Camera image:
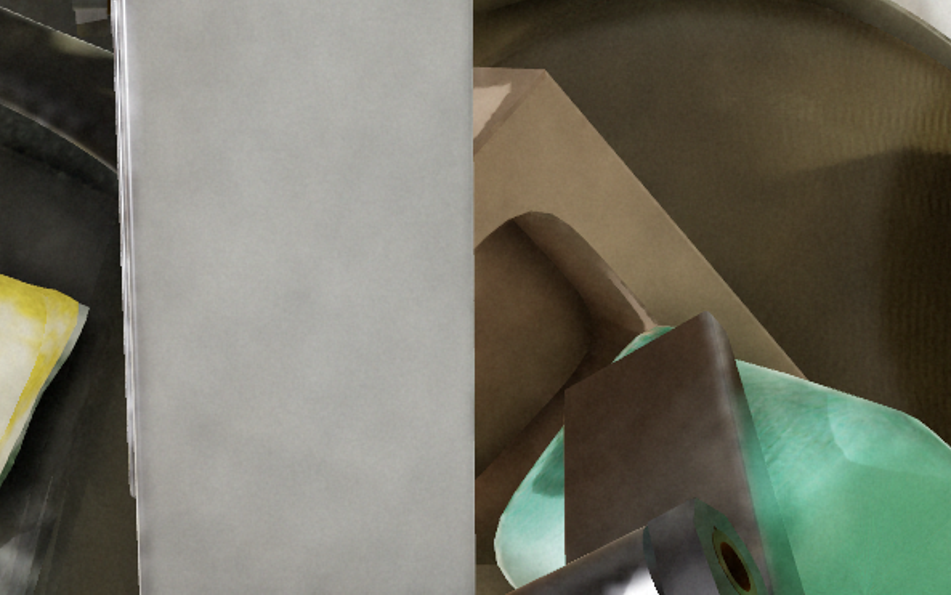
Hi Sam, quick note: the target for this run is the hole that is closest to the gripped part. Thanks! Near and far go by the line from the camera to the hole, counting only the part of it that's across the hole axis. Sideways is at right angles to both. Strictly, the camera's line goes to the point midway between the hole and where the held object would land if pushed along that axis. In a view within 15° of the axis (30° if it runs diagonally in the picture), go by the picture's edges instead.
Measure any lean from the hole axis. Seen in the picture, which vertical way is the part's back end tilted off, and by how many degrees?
Up, 5°

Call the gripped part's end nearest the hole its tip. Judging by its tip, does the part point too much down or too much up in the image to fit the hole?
down

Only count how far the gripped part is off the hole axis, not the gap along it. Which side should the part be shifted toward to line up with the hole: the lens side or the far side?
the lens side

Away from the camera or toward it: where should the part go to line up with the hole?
Toward it

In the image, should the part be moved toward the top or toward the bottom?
Top

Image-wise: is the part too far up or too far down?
Too far down
